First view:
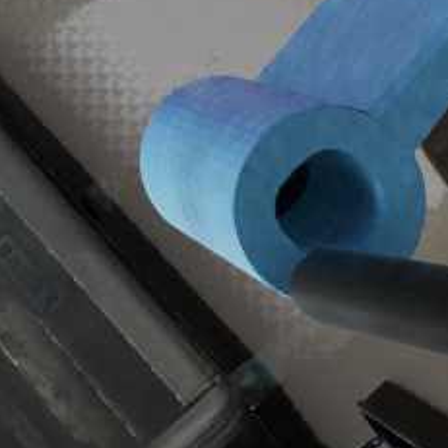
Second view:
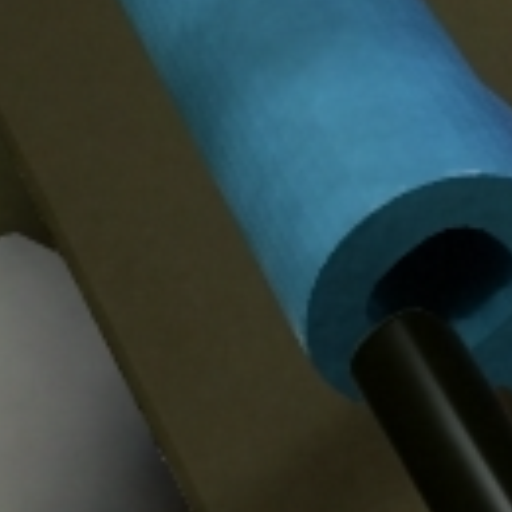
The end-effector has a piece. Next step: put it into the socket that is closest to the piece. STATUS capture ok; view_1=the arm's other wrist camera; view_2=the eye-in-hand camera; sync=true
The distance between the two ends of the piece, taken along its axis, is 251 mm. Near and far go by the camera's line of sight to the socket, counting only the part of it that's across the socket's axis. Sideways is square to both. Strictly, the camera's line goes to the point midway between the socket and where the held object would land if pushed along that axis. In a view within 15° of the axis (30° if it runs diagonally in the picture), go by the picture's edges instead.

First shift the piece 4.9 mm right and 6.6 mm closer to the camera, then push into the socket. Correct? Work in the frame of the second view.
Not yet. That move goes the wrong way. Tilt the piece's rear end 6 deg closer to the camera, pivoting on its leading end. Move the piece 4.9 mm right and 6.6 mm farther from the camera. Then guide it straight in.

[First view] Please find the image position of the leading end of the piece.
[321, 283]

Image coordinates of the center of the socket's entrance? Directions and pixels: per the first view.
[330, 206]

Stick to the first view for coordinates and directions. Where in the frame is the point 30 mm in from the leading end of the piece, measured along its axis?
[418, 304]

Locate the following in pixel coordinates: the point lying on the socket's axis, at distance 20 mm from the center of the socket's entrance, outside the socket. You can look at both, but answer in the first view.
[377, 227]

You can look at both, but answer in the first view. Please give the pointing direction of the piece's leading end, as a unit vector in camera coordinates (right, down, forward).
[-0.39, -0.09, 0.92]

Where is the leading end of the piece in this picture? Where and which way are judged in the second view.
[397, 343]

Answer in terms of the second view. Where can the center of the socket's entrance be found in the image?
[447, 296]

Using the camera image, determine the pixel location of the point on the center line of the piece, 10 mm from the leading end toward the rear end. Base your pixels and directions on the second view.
[454, 437]

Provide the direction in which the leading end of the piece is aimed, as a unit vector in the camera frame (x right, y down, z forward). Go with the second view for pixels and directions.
[-0.50, -0.64, 0.59]

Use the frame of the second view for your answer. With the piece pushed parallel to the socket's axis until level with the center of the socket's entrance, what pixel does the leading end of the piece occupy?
[357, 273]

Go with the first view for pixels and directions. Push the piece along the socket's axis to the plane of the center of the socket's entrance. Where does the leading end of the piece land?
[303, 273]
